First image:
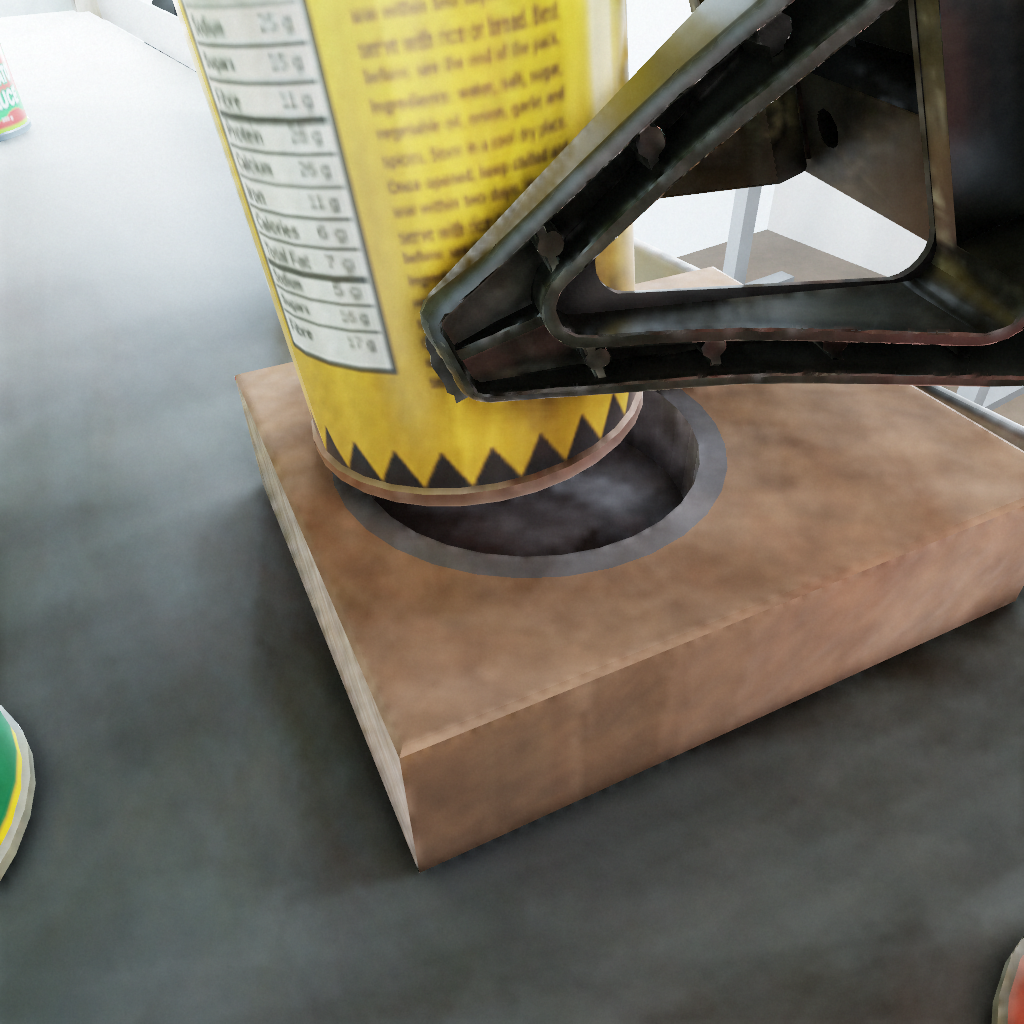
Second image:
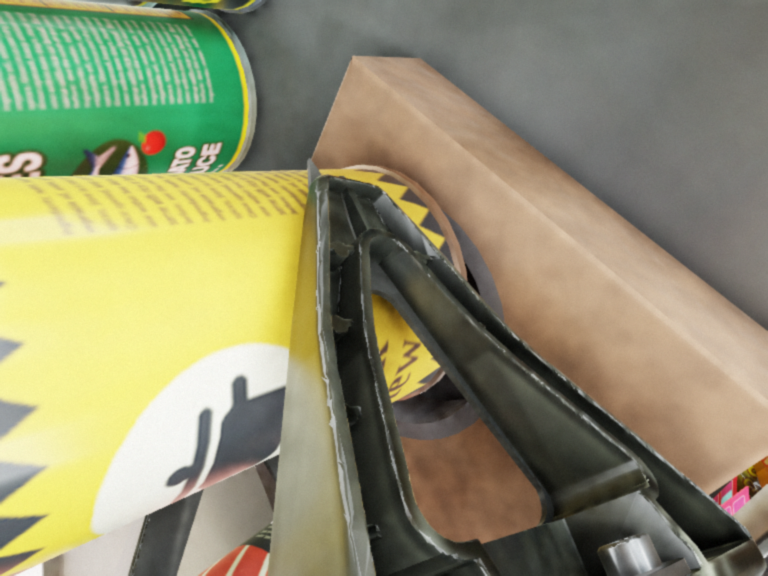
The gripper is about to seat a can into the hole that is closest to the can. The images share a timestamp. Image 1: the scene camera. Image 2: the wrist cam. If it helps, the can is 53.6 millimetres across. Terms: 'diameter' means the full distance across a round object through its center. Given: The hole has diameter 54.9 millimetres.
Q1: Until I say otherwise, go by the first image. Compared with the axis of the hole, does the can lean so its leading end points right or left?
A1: Right
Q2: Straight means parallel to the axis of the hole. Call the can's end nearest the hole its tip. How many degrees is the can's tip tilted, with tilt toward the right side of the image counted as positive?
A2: 6.4°
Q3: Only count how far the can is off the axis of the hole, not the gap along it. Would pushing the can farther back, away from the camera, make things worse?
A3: Yes
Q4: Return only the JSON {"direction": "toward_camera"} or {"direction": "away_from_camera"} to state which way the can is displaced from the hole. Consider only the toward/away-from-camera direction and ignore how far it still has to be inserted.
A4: {"direction": "away_from_camera"}
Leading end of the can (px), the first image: (477, 403)
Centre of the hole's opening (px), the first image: (528, 442)
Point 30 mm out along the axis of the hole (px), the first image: (528, 265)
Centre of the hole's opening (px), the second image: (386, 317)
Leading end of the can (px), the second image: (372, 284)
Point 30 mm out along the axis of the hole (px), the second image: (294, 361)
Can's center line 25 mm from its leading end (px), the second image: (286, 304)
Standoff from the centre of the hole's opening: 4.5 mm
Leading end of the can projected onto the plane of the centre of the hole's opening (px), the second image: (384, 279)
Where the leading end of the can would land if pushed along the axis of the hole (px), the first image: (479, 426)
